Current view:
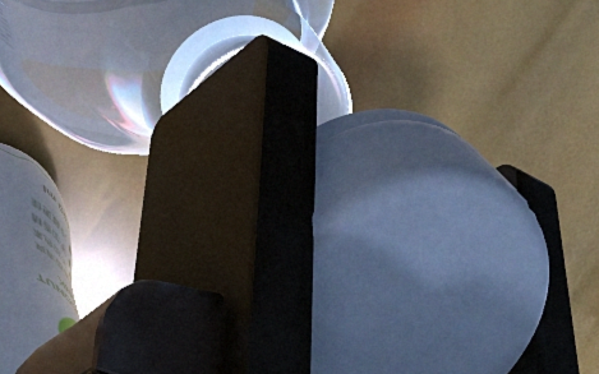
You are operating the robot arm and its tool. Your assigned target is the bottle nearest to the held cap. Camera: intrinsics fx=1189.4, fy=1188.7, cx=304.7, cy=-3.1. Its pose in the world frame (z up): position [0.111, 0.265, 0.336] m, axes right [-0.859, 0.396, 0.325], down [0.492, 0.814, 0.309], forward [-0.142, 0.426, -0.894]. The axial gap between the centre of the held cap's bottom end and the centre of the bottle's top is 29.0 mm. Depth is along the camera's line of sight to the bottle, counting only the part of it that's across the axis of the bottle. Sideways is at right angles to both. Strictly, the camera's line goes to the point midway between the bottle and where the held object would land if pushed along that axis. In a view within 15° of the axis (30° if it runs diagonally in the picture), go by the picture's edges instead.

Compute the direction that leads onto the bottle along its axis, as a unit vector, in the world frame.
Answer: [0.00, 0.00, -1.00]
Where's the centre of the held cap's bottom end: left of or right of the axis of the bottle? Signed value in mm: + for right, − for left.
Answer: 1.6
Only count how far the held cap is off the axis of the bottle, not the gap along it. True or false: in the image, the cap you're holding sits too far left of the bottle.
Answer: False
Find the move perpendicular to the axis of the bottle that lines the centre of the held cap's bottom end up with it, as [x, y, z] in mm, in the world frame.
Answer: [1.8, -1.5, 0.0]
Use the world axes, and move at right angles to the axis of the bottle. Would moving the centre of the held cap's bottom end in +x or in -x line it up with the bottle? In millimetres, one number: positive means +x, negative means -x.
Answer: 1.8
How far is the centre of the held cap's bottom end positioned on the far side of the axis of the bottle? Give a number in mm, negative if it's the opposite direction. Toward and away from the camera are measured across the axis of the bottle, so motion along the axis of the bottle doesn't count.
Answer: 1.7
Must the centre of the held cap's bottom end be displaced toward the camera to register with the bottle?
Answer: Yes
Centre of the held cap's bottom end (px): [363, 236]
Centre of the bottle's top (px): [263, 124]
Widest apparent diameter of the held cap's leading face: 281 px
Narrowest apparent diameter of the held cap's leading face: 229 px
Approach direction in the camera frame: [-0.32, -0.31, 0.89]
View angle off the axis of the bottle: 29.9 deg
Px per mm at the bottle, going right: 7.8
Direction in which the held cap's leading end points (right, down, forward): [-0.33, -0.29, 0.90]
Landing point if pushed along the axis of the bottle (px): [280, 126]
